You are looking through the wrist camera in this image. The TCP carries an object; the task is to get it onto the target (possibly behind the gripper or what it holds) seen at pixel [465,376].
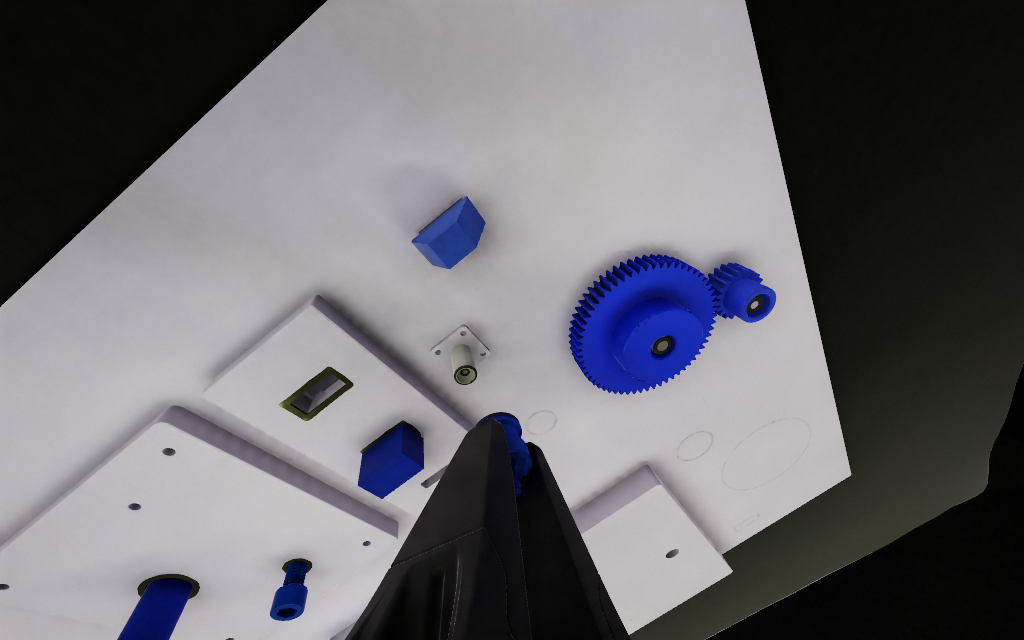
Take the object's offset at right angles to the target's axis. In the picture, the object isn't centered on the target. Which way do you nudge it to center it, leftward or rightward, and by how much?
Leftward, 5.7 mm
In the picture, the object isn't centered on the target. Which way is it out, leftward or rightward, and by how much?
Rightward, 5.7 mm
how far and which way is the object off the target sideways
5.7 mm right
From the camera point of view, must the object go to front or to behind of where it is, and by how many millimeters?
To front, 3.0 mm
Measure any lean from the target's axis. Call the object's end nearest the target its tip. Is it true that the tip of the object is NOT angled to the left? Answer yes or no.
no
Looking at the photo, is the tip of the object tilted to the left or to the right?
To the left.
